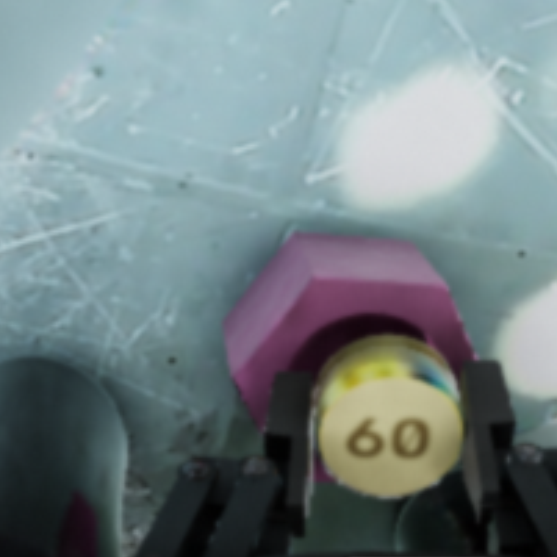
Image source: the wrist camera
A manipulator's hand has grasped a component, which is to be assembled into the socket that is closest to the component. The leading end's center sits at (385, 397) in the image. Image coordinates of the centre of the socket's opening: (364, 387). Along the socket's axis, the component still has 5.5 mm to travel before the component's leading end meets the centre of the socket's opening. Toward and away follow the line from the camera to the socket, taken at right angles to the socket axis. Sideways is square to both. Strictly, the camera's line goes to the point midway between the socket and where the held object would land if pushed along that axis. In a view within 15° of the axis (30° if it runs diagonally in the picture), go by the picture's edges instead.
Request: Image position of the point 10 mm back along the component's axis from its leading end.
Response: (387, 420)
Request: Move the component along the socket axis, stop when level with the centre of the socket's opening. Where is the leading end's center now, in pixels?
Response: (380, 385)
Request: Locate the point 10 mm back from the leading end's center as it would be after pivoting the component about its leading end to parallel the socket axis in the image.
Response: (396, 418)
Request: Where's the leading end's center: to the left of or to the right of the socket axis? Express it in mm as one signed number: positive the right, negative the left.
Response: 3
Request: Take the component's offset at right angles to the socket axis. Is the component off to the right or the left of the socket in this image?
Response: The right
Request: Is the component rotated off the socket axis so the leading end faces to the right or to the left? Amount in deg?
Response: 10 deg right
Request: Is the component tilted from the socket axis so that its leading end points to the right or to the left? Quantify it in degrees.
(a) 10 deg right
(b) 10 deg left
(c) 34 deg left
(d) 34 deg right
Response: a
